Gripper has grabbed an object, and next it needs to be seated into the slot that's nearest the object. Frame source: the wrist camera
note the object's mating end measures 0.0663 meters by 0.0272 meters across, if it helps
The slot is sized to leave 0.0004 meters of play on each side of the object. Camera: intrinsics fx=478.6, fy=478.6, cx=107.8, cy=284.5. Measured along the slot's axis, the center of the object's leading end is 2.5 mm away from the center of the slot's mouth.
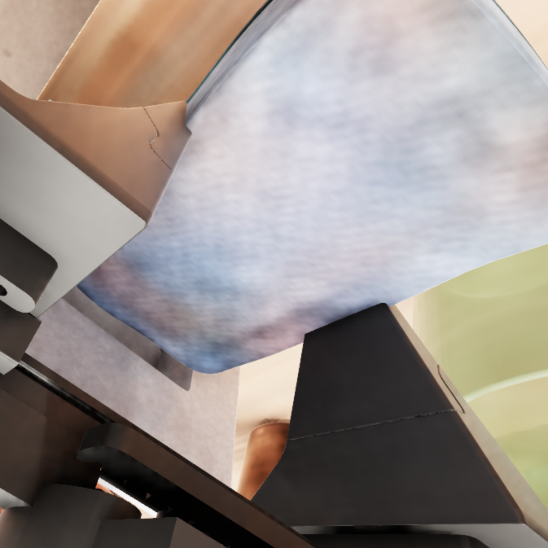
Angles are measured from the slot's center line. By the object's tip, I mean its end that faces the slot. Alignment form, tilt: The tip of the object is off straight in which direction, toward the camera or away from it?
The tip is off straight by 6° away from the camera.
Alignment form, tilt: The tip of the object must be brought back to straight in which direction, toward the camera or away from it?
The tip must be brought back 6° toward the camera.
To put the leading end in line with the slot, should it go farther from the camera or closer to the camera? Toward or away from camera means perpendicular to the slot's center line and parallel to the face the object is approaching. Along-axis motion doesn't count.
closer
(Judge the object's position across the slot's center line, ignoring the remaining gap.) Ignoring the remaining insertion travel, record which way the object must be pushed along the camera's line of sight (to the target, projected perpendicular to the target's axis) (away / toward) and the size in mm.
Toward, 4.3 mm
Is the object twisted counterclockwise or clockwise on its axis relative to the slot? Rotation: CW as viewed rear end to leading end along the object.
clockwise
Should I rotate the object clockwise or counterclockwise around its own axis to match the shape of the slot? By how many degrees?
counterclockwise, 2 degrees
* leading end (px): [137, 298]
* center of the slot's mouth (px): [125, 306]
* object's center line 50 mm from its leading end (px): [250, 220]
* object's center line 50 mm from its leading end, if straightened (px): [263, 222]
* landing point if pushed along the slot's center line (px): [132, 301]
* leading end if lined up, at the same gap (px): [130, 303]
